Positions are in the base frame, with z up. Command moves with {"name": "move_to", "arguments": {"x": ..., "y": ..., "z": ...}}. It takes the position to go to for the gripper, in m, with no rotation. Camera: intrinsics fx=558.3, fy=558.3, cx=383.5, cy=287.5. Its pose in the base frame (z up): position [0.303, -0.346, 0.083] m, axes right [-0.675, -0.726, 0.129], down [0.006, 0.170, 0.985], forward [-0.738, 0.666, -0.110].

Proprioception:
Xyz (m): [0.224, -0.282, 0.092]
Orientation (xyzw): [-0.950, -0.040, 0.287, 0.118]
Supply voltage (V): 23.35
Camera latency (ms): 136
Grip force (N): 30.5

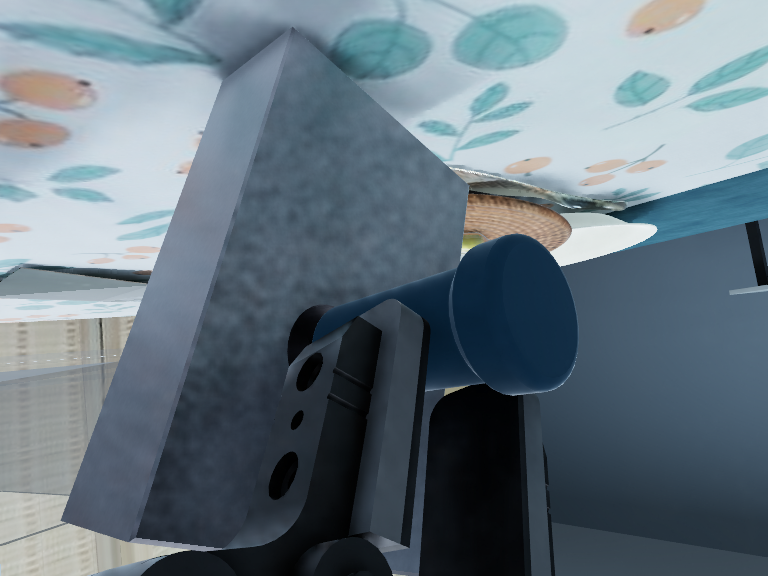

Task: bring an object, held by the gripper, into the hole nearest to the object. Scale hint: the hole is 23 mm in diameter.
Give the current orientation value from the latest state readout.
[-0.950, -0.040, 0.287, 0.118]

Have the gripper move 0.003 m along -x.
{"name": "move_to", "arguments": {"x": 0.221, "y": -0.282, "z": 0.092}}

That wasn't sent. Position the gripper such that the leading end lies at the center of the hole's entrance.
{"name": "move_to", "arguments": {"x": 0.224, "y": -0.275, "z": 0.092}}
